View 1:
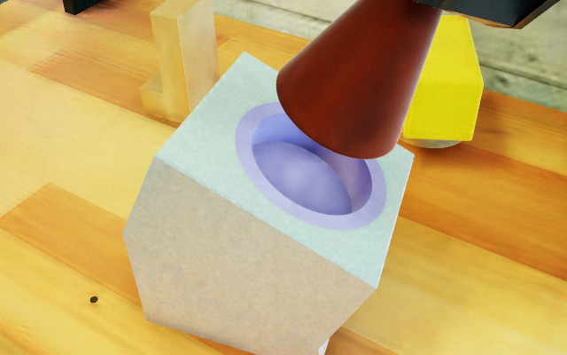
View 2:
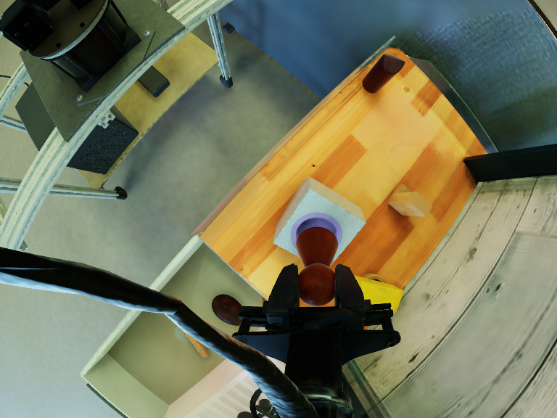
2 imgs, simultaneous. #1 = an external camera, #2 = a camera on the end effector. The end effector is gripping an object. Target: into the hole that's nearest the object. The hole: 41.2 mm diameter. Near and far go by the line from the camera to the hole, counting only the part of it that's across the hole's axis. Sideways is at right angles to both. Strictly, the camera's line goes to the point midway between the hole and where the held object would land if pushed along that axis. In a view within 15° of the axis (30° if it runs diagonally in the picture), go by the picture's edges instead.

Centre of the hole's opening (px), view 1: (313, 161)
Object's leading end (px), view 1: (336, 109)
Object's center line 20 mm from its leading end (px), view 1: (372, 55)
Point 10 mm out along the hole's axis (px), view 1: (328, 139)
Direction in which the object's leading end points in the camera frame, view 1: [-0.41, 0.63, 0.66]
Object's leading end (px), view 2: (316, 244)
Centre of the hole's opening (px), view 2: (316, 236)
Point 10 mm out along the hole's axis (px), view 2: (316, 241)
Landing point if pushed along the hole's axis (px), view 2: (316, 232)
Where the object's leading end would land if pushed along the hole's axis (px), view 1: (303, 160)
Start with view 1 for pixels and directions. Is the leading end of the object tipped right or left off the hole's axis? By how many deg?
1 degree left
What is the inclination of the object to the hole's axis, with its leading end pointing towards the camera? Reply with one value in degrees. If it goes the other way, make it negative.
-1
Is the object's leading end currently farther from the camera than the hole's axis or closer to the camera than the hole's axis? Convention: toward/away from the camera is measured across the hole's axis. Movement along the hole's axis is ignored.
Closer
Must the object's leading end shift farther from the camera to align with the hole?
Yes
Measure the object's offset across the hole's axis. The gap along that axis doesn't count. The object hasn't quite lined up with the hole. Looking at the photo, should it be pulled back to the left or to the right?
It should be pulled back to the right.
